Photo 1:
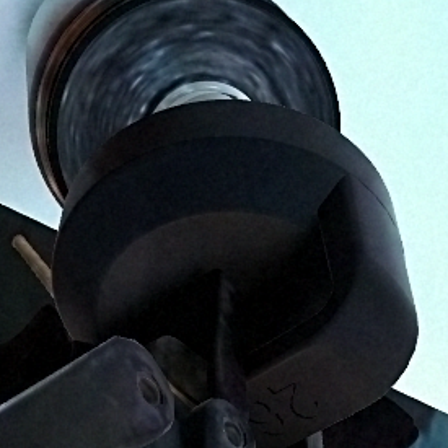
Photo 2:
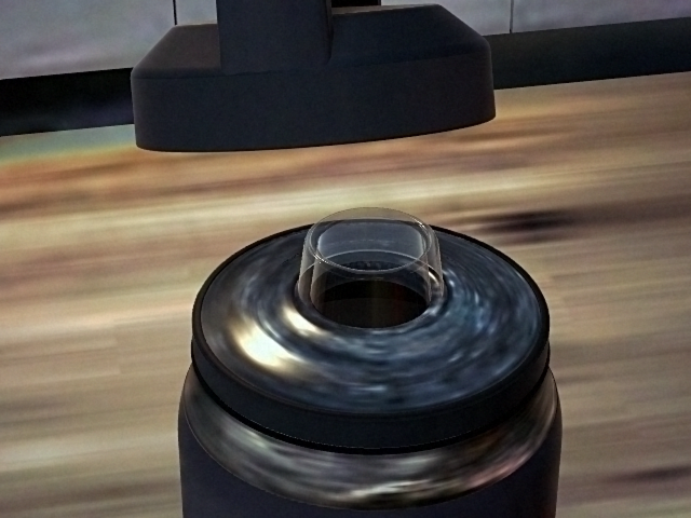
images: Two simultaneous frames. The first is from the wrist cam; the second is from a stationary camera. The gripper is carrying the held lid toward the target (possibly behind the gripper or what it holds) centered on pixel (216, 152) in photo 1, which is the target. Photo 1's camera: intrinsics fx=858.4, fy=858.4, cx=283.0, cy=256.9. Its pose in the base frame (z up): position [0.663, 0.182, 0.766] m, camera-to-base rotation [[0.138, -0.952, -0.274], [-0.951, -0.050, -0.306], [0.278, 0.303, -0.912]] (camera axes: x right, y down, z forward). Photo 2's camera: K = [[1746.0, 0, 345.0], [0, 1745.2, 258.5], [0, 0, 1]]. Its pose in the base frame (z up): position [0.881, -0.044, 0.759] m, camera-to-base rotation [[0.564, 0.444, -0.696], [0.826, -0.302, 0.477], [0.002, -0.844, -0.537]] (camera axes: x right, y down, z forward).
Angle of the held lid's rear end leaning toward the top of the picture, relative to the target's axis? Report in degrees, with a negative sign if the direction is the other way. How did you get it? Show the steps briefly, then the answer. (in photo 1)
Leading end at [230, 247]
10 mm back along its center line: [230, 275]
If it were straight, that would be at [240, 260]
The difference has a component of 15.1 px toward the bottom of the picture
At about 4.36 px/mm, that's 15.1 / 4.36 = 3.5 mm
Its rear end leans asin(3.5 / 10) = 20° that way, so its leading end points toward the top of the picture
=> -20
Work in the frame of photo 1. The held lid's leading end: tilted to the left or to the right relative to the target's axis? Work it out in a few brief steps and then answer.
Leading end at [230, 247]
10 mm back along its center line: [230, 275]
If it were straight, that would be at [240, 260]
The difference has a component of 9.4 px to the left
At about 4.52 px/mm, that's 9.4 / 4.52 = 2.1 mm
Its rear end leans asin(2.1 / 10) = 12° that way, so its leading end points to the right
=> right
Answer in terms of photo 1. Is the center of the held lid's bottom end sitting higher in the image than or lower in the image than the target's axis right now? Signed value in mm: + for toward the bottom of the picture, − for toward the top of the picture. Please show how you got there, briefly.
Leading end at [230, 247], target at [216, 152]
Gap along the axis ≈ 18.2 mm
Pushed straight on, it lands at [214, 225]
Its miss has a component of 72.9 px toward the bottom of the picture
Scale that way ≈ 4.01 px/mm
Offset = 72.9 / 4.01 = 18.2 mm
=> 18.2
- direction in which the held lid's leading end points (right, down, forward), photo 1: [-0.05, -0.62, 0.78]
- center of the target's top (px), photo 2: [371, 239]
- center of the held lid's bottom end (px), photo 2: [316, 130]
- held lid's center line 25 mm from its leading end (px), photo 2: [306, 10]
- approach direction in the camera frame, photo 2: [0.00, 0.84, 0.54]
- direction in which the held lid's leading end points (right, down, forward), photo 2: [0.08, 0.98, 0.16]
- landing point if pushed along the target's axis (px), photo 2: [316, 205]
